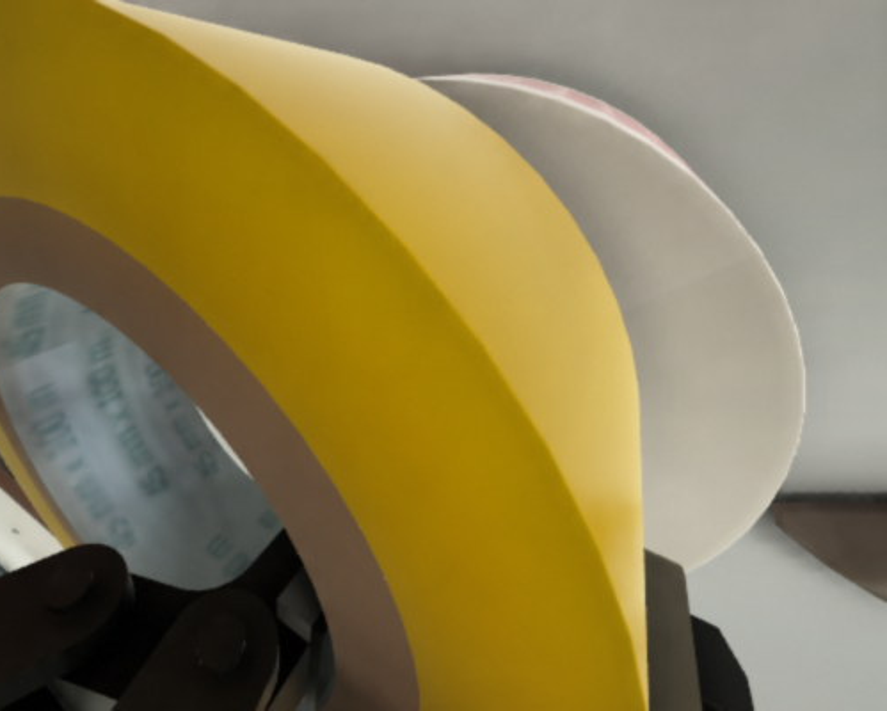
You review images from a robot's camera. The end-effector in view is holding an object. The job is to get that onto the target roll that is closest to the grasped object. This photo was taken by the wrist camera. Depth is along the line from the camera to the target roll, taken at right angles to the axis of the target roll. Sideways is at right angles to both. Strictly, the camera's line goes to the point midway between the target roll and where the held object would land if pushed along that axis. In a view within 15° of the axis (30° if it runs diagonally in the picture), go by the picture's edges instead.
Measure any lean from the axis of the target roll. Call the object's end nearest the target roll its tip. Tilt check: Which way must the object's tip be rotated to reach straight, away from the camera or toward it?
The tip must be rotated 2° toward the camera.
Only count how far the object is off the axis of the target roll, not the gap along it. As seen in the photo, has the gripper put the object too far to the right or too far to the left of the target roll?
It has put it too far to the left.
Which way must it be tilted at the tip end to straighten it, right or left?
left
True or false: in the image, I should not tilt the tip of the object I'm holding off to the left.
False
